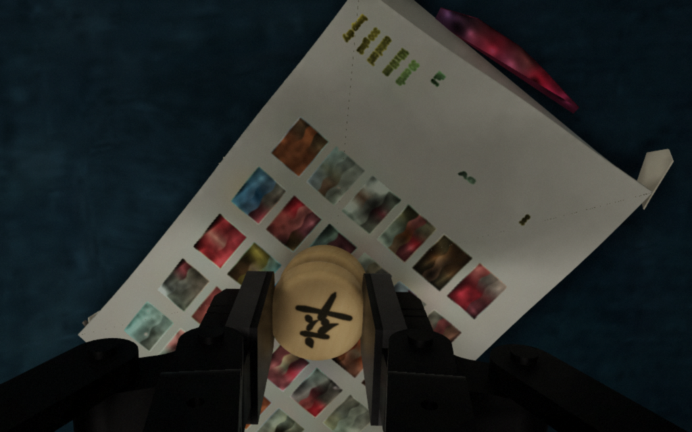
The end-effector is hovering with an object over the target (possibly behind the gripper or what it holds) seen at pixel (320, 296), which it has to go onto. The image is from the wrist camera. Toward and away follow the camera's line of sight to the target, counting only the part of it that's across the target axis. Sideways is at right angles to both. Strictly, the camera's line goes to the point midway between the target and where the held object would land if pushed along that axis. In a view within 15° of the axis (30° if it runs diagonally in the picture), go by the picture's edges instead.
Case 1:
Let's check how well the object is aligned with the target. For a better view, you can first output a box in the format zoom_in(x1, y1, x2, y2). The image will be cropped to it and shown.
zoom_in(240, 200, 400, 360)
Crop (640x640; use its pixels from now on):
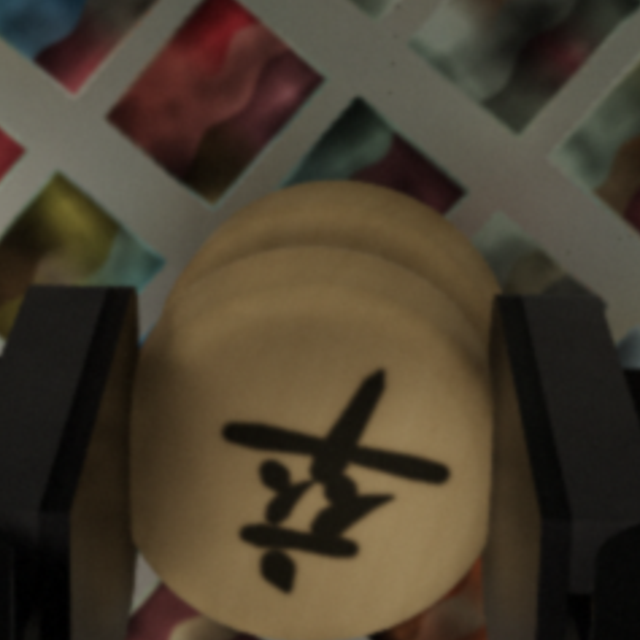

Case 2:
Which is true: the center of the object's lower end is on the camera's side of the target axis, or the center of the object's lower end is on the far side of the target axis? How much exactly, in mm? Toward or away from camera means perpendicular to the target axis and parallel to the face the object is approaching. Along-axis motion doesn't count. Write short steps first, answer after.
Leading end at (313, 411), target at (322, 384)
Gap along the axis ≈ 5.9 mm
Pushed straight on, it lands at (328, 381)
Its miss has a component of 5.4 px towards the camera
Scale that way ≈ 13.21 px/mm
Offset = 5.4 / 13.21 = 0.4 mm
=> 0.4 mm to the camera's side

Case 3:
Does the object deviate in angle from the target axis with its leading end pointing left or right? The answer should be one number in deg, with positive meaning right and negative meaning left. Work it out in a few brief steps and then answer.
Leading end at (313, 411)
10 mm back along its center line: (310, 480)
If it were straight, that would be at (284, 467)
The difference has a component of 29.5 px right
At about 15.6 px/mm, that's 29.5 / 15.6 = 1.9 mm
Its tail end leans asin(1.9 / 10) = 11° that way, so its leading end points left
=> -11

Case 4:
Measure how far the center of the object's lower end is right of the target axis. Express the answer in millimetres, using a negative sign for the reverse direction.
0.3

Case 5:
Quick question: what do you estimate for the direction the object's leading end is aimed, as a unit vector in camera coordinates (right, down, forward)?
[-0.03, -0.31, 0.95]
